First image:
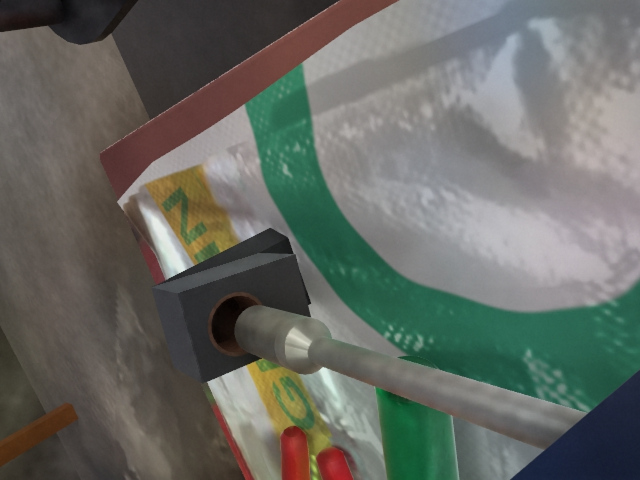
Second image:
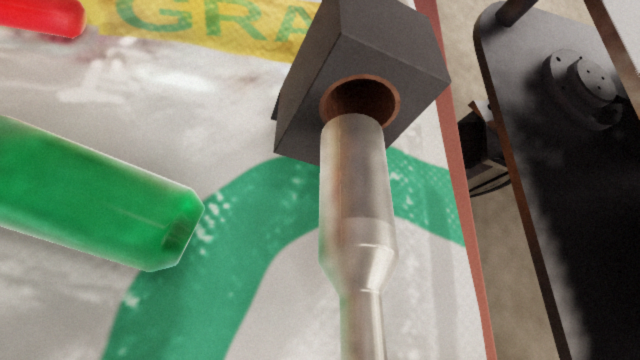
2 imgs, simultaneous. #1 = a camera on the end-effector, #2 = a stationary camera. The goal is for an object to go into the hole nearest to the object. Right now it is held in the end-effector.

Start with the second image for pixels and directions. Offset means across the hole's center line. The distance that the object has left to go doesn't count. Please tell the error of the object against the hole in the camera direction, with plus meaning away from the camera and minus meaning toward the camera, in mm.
+1.2 mm
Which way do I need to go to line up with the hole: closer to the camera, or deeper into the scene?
Closer to the camera.
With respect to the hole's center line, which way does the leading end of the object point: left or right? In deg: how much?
0°
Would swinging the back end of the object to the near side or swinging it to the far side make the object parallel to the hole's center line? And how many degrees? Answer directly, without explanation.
1° to the far side
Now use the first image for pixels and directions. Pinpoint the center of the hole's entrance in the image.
(238, 324)
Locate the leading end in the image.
(256, 328)
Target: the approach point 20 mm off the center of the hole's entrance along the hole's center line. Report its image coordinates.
(262, 331)
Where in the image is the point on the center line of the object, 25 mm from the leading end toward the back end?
(290, 340)
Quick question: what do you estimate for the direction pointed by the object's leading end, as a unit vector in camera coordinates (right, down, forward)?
[-0.51, -0.02, 0.86]
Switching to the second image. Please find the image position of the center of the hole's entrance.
(359, 108)
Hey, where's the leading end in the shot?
(351, 135)
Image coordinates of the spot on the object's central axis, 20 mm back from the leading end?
(355, 196)
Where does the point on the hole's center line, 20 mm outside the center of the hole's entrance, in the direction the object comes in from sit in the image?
(364, 163)
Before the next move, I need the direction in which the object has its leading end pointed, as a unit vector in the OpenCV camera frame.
[0.01, -0.80, 0.60]
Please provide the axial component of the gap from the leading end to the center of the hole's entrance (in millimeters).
9.0
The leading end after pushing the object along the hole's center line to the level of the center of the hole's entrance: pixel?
(349, 112)
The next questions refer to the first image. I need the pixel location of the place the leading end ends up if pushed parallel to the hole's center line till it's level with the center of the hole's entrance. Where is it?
(245, 325)
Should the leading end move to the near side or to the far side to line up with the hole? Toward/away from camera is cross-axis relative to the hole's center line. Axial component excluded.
near side
